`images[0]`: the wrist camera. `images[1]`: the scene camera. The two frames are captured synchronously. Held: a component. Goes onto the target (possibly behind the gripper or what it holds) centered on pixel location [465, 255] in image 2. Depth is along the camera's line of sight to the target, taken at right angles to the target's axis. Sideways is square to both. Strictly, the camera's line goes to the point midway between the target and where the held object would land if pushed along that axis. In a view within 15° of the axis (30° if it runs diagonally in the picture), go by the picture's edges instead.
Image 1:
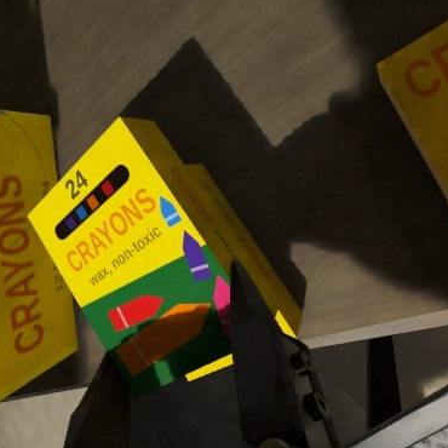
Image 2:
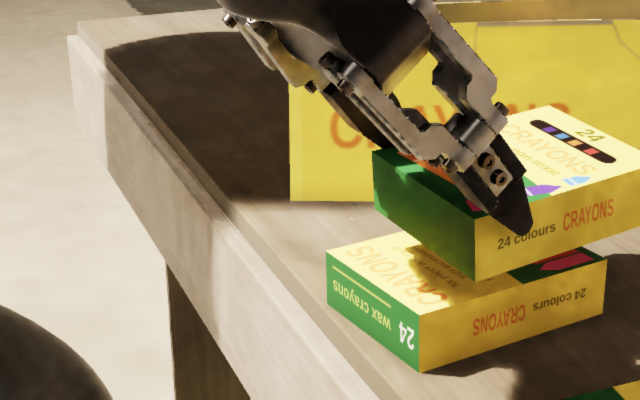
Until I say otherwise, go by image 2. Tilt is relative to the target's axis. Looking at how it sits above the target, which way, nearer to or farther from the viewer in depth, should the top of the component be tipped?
Away from the viewer

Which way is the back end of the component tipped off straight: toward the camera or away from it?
The back end is tipped toward the camera.

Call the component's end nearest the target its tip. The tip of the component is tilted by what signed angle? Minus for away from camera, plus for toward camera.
-5°

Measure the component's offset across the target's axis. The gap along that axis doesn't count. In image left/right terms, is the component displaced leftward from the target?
No

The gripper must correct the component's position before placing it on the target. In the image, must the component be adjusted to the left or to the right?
To the left

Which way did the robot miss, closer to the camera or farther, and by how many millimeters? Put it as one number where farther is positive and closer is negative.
+6 mm

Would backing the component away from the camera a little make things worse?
Yes
